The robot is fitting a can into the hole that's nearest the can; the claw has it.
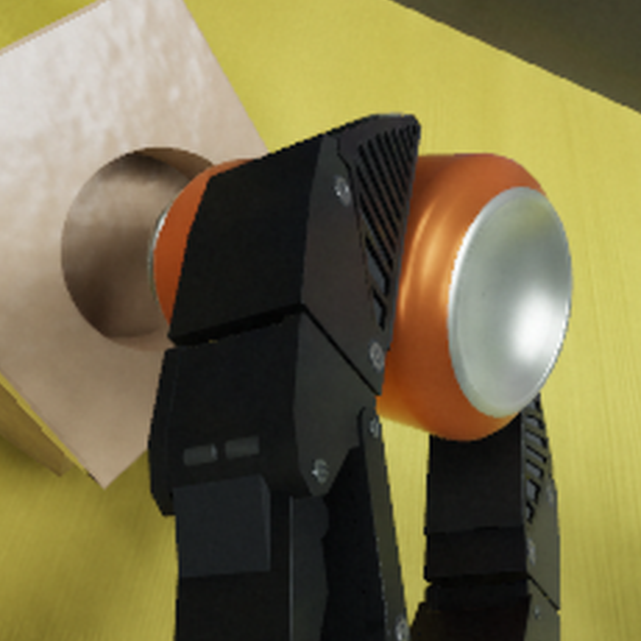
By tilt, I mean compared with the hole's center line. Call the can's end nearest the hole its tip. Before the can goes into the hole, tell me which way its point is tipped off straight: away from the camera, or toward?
Toward
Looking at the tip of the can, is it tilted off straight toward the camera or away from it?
Toward
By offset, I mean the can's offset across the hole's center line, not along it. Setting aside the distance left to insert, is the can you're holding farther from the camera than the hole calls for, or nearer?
Farther
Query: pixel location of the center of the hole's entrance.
[167, 250]
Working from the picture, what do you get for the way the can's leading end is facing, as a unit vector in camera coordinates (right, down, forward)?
[-0.72, -0.08, 0.68]
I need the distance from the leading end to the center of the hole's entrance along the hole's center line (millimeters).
16 mm
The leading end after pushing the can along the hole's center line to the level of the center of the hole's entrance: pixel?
[197, 256]
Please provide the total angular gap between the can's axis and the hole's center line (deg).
6.6 degrees
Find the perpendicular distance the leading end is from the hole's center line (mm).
12 mm
